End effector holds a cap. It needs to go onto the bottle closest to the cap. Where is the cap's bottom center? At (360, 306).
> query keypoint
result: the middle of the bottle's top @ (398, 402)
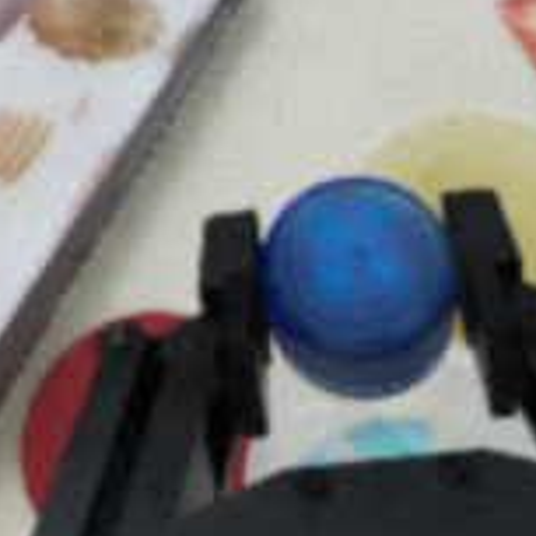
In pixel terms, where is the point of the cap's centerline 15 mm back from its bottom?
(357, 263)
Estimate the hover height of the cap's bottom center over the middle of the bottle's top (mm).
23 mm
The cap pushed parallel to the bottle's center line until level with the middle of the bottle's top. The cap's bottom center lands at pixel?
(365, 365)
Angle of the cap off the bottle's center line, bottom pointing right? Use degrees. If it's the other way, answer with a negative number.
0.3
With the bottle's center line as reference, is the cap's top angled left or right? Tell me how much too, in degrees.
left, 0.3°
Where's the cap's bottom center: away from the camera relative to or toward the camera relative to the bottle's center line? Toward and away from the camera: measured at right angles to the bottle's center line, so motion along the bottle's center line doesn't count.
away
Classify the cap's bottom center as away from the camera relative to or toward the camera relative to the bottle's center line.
away
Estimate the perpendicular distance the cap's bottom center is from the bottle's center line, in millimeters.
9 mm
